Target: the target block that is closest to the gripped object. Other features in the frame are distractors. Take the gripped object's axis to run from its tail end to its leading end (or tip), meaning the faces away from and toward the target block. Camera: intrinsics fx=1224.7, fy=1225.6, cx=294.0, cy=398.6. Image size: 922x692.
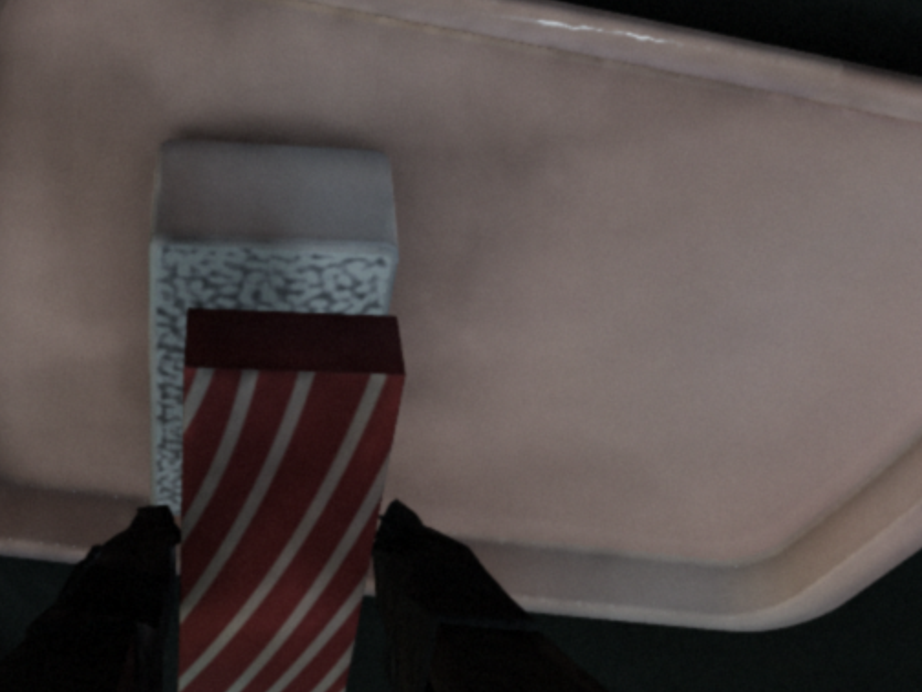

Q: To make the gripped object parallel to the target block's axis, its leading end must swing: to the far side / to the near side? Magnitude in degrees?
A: near side, 6.9°
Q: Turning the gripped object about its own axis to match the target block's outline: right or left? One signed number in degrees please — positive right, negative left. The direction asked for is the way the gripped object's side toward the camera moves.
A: -0.3
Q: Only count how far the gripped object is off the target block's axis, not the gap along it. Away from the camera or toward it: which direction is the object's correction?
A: Away from the camera.
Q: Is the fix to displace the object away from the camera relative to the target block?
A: Yes
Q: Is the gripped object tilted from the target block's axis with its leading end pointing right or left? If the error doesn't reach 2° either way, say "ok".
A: ok
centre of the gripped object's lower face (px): [272, 517]
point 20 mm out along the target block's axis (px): [259, 505]
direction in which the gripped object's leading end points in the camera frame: [-0.02, -0.70, 0.71]
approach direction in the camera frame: [-0.01, -0.78, 0.62]
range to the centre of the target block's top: 20.1 cm
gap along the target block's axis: 31.7 mm
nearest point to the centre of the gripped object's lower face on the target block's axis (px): [259, 572]
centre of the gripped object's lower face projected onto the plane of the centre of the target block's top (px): [271, 344]
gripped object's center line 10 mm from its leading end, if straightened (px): [272, 580]
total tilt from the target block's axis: 6.9°
